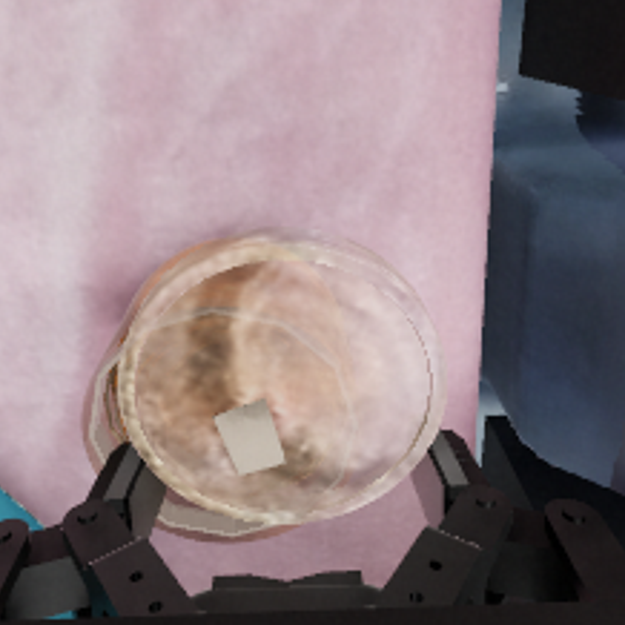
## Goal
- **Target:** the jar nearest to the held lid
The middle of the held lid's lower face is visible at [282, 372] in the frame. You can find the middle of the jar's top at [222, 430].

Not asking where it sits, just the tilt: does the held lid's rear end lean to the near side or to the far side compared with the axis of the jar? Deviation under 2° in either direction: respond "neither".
neither
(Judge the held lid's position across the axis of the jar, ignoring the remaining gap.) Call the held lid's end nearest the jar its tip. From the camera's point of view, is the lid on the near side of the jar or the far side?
The near side.
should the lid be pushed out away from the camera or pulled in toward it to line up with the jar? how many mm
pushed out away from the camera, 23.5 mm
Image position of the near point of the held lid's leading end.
[297, 227]
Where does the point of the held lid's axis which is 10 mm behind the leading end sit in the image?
[283, 394]
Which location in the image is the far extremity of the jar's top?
[215, 535]
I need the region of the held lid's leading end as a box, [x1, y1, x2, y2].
[126, 226, 437, 496]
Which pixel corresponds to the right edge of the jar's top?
[355, 440]
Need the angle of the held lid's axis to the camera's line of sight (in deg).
34.2°
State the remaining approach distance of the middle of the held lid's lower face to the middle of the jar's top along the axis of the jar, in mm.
3.3 mm
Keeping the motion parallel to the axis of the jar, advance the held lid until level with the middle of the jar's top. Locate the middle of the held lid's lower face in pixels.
[282, 366]
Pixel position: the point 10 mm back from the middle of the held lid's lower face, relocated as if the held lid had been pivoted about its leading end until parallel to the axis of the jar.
[282, 394]
